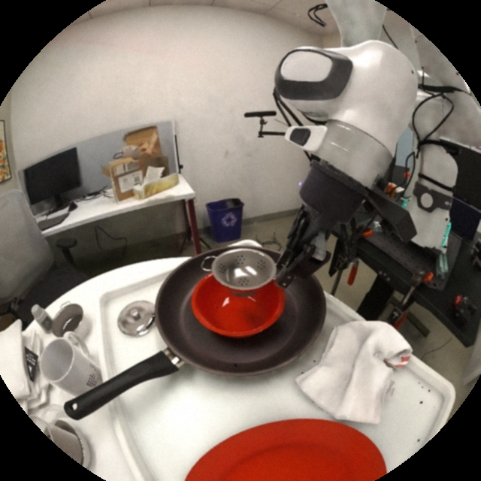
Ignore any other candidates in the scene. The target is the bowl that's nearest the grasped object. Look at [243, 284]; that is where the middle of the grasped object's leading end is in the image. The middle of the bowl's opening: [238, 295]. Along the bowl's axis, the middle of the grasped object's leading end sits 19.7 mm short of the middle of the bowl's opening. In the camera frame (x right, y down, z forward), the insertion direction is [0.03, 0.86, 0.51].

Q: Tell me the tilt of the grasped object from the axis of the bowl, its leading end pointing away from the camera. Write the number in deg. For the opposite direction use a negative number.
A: 0.5
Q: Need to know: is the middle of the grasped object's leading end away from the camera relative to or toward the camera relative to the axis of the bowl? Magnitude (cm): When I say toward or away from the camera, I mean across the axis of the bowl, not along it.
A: Can't tell exactly from this view: probably between 0.00 cm and 1.00 cm away. A closer look or another angle would help.
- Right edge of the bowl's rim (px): [282, 292]
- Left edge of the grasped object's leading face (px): [226, 284]
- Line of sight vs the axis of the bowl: 42.5°
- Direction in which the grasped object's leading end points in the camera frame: [0.00, 0.85, 0.52]
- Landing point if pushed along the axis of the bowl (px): [243, 292]
